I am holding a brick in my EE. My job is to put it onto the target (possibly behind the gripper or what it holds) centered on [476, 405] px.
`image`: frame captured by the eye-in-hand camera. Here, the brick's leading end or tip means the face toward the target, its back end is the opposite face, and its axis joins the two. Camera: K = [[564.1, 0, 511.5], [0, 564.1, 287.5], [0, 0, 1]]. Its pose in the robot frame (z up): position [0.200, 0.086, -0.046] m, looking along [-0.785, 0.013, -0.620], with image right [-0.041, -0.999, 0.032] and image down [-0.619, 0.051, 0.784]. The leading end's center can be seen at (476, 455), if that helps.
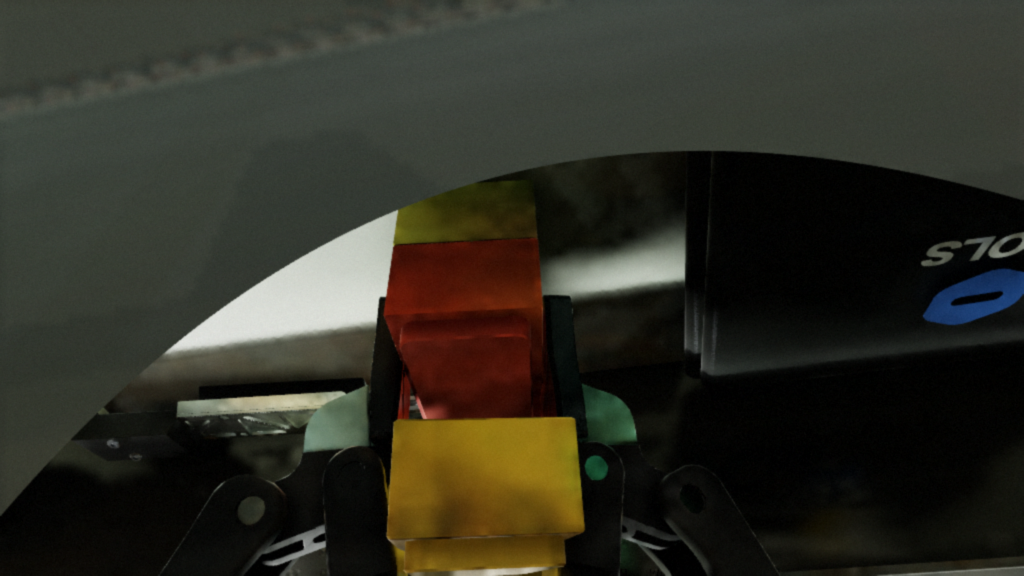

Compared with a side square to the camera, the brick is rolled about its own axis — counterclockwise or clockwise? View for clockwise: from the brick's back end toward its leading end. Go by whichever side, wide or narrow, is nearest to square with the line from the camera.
clockwise
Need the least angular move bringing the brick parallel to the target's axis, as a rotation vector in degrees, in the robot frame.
[0, 10, 0]
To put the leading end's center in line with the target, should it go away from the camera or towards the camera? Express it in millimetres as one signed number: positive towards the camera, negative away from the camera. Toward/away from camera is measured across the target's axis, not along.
0.3
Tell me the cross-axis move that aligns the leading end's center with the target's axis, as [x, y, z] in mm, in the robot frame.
[0.3, 0.0, 0.0]
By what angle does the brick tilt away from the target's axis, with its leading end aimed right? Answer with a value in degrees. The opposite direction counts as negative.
-1
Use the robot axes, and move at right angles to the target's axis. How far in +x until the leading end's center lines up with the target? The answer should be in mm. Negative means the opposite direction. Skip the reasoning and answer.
0.3
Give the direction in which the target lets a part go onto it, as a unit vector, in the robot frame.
[0.00, 0.00, -1.00]
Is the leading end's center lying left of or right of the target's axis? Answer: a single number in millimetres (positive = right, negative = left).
0.0
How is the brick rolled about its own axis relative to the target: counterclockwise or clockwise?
clockwise
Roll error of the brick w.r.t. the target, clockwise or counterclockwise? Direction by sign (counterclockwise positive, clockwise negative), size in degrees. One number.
-8
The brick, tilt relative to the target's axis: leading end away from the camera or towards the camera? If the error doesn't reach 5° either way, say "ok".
towards
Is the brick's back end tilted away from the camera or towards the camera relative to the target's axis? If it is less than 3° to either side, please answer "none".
away
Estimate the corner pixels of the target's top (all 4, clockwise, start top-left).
(394, 340), (532, 333), (535, 451), (437, 455)
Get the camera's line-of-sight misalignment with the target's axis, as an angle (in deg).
63
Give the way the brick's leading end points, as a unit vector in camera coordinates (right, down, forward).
[-0.04, -0.88, 0.47]
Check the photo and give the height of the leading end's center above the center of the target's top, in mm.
12.1
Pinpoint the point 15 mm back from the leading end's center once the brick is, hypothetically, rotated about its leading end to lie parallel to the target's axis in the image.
(476, 525)
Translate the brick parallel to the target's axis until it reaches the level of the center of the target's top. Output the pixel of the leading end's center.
(477, 406)
